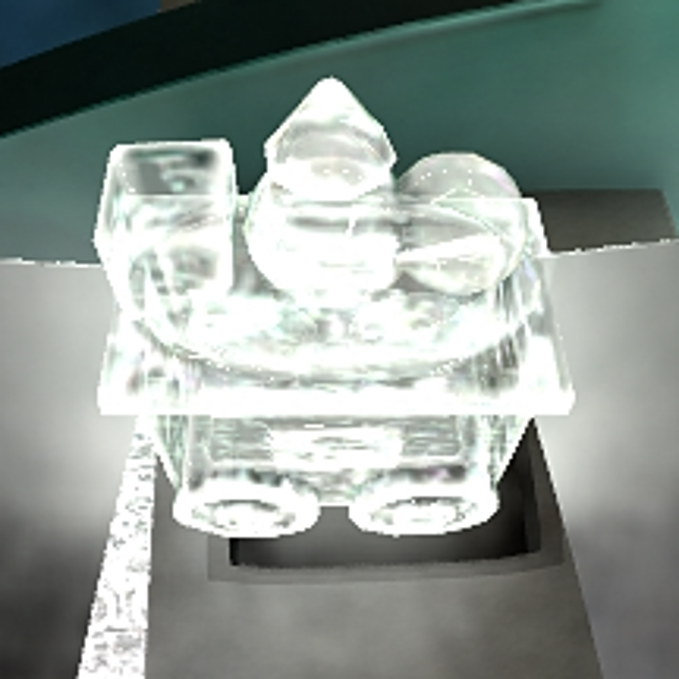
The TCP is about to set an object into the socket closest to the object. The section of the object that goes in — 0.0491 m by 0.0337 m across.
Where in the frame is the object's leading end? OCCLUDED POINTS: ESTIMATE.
(334, 446)
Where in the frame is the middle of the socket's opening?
(381, 462)
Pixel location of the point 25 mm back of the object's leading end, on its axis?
(330, 374)
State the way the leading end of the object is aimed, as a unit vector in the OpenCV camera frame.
[0.08, 0.53, 0.85]
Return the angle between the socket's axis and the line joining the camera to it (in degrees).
22
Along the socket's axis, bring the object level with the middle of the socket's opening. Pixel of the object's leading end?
(334, 455)
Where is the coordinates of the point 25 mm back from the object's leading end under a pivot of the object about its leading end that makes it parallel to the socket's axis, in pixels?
(330, 377)
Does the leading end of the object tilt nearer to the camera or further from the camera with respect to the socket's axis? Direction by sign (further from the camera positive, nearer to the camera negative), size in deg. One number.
-1
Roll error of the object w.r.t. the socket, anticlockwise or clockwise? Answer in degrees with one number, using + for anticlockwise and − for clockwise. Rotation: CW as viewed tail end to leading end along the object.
-1
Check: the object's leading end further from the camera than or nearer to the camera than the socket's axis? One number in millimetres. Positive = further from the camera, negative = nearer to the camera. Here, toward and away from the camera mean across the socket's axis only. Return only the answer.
1
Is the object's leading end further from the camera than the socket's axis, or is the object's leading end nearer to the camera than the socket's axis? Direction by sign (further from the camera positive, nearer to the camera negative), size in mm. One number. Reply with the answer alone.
1
